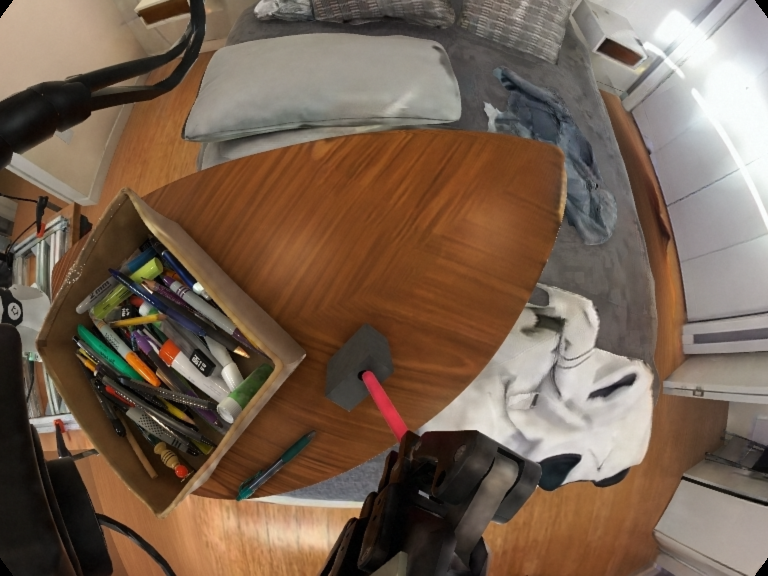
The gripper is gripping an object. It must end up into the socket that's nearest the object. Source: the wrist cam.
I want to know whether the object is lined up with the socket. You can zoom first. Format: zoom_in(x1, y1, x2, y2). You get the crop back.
zoom_in(320, 320, 420, 420)
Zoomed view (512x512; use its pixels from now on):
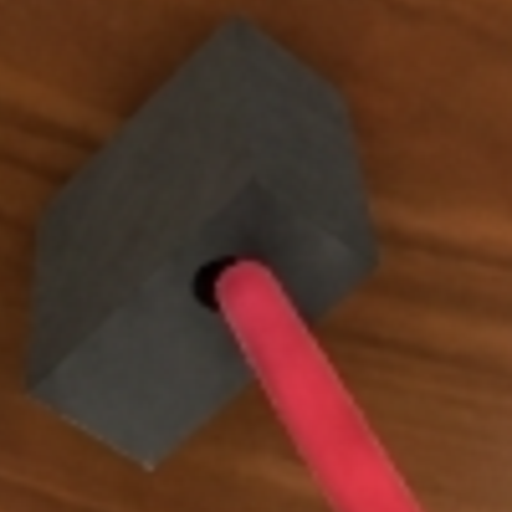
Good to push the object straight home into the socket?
Not yet. Tilt the object's back end 18 degrees to the left and 6 degrees nearer to the camera, pivoting on its leading end. Shift the object 0.20 cm to the left and 0.37 cm further from the camera. Then guide it straight in.
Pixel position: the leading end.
(238, 277)
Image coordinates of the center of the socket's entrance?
(225, 285)
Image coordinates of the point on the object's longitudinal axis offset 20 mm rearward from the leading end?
(289, 364)
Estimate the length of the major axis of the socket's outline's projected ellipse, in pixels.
69
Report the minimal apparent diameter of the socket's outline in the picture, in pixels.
54
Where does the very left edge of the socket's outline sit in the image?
(191, 287)
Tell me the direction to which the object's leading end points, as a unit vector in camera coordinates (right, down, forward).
[-0.40, -0.43, 0.81]
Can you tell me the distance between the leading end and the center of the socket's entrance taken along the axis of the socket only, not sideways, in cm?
0.32
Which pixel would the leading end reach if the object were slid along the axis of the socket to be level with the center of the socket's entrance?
(237, 264)
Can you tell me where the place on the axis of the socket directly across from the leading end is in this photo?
(226, 297)
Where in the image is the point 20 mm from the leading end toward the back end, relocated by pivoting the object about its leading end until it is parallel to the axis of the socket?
(245, 361)
